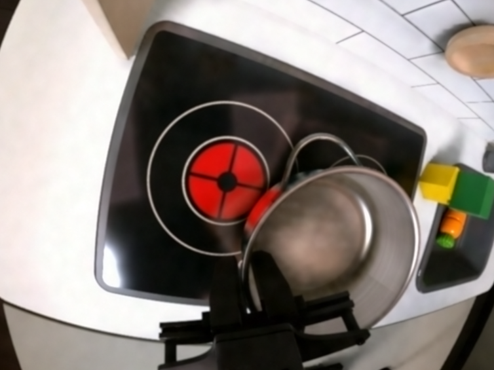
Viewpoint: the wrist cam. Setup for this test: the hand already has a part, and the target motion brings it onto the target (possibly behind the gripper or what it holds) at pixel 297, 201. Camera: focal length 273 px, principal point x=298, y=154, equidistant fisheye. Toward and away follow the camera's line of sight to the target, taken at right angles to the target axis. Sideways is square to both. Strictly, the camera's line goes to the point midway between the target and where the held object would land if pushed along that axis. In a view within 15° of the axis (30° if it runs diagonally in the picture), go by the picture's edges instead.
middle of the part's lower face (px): x=312, y=240
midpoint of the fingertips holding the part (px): x=245, y=264
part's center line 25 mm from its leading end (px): x=326, y=252
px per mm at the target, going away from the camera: 1.2
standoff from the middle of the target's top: 11.4 mm
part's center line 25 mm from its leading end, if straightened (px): x=330, y=253

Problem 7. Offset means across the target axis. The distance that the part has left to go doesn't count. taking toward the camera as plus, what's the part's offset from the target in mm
-23.1 mm

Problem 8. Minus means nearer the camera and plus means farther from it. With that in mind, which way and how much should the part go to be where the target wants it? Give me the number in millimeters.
-23.1 mm

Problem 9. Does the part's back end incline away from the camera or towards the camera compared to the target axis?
towards
